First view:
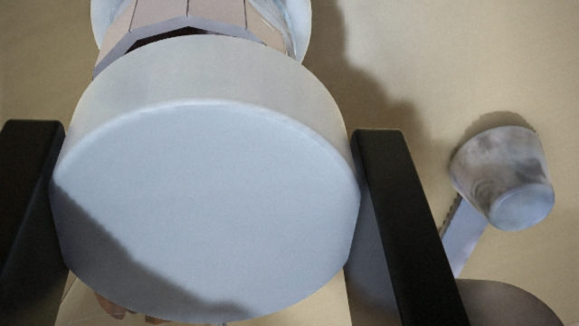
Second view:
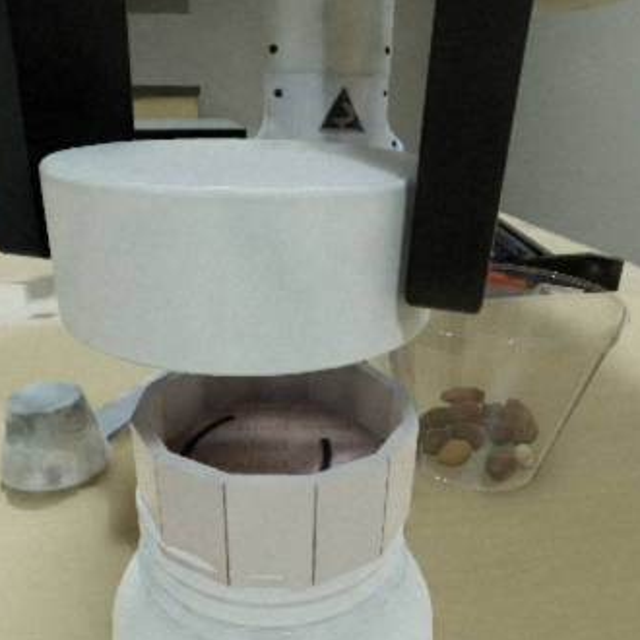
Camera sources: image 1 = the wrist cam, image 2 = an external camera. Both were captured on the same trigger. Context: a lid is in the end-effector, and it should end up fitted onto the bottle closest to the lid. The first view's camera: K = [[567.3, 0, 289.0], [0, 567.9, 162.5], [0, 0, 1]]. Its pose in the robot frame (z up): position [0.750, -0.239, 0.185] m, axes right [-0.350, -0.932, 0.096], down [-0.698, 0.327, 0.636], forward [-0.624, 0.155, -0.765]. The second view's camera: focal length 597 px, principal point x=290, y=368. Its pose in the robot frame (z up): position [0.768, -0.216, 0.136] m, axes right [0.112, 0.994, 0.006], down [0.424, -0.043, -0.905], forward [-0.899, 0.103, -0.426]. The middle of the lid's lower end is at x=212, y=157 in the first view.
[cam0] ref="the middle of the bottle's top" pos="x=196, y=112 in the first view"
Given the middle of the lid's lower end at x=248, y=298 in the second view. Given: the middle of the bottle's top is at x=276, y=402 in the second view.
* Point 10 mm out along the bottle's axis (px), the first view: x=194, y=146
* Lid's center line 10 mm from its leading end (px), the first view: x=210, y=199
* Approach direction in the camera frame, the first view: [-0.10, -0.64, 0.77]
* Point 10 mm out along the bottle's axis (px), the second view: x=275, y=333
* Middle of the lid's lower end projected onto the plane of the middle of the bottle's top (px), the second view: x=250, y=403
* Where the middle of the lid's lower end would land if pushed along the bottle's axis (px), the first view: x=212, y=106
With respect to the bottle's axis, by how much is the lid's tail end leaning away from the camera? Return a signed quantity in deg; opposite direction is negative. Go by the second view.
-1
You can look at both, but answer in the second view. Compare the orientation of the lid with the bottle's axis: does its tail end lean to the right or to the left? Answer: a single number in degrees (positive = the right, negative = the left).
1
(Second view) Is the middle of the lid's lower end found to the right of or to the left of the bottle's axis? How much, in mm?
Left, 3 mm
